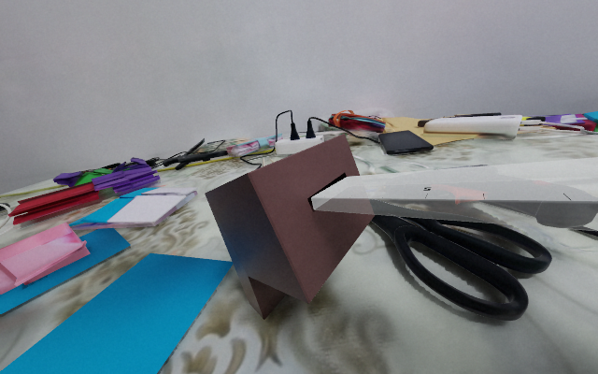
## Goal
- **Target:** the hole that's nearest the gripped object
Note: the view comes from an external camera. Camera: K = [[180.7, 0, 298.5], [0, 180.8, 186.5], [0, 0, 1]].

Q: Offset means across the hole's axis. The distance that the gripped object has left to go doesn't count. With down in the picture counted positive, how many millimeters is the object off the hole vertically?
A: 0.7 mm

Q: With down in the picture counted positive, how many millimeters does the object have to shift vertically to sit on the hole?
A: -0.7 mm

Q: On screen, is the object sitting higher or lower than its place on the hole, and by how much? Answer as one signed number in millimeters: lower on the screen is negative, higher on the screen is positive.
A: -0.7 mm

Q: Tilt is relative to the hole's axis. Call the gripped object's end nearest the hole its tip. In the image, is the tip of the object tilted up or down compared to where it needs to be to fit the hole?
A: up

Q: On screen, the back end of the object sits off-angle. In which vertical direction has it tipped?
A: Down

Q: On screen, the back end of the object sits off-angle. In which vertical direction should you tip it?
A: Up

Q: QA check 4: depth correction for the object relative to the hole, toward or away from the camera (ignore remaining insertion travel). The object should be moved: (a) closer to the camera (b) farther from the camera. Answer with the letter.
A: b

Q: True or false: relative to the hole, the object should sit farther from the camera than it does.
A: True

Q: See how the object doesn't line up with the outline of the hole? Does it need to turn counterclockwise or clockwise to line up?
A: counterclockwise

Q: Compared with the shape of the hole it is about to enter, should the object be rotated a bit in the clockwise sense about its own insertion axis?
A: No

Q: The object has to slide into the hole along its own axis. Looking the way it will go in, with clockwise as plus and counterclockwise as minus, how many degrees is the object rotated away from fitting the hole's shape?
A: +5°

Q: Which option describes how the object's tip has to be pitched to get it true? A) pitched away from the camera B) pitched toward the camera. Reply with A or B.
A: A

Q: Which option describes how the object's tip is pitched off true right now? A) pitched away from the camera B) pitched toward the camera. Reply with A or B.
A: B
